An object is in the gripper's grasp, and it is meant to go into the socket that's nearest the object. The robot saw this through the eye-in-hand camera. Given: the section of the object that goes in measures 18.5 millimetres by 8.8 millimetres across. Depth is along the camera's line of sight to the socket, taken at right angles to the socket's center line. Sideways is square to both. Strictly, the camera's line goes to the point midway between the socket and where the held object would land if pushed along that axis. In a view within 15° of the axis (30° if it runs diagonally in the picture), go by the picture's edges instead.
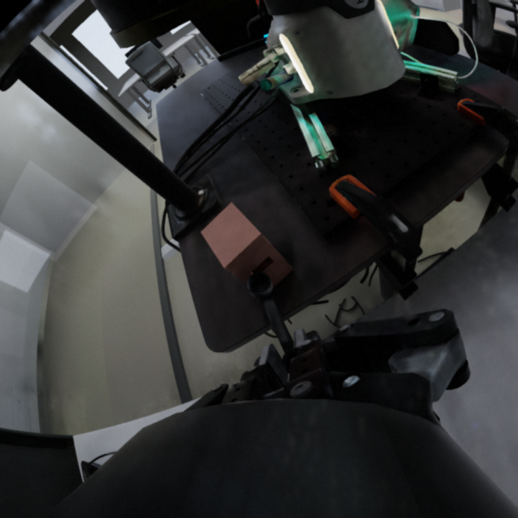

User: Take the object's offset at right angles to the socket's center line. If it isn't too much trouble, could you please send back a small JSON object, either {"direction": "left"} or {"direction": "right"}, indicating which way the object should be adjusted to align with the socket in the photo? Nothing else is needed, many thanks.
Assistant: {"direction": "right"}
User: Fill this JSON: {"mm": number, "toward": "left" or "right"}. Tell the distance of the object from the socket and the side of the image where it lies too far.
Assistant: {"mm": 8.6, "toward": "left"}
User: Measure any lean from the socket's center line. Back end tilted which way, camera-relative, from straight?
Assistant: Away from the camera.
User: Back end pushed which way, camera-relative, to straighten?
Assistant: Toward the camera.
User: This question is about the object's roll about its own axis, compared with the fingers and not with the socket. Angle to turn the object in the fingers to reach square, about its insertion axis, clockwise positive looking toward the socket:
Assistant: -9°
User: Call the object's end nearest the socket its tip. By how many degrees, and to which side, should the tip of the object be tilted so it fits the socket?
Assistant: 10° to the left
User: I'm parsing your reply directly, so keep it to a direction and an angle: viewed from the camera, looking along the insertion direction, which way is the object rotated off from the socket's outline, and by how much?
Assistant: clockwise 17°
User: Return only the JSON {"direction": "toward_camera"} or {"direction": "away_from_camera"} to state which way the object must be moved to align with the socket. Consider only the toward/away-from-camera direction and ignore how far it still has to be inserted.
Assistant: {"direction": "away_from_camera"}
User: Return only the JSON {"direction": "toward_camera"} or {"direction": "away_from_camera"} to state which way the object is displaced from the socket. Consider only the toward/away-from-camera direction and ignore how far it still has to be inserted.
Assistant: {"direction": "toward_camera"}
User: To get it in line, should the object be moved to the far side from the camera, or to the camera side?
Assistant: To the far side from the camera, 8.1 mm.
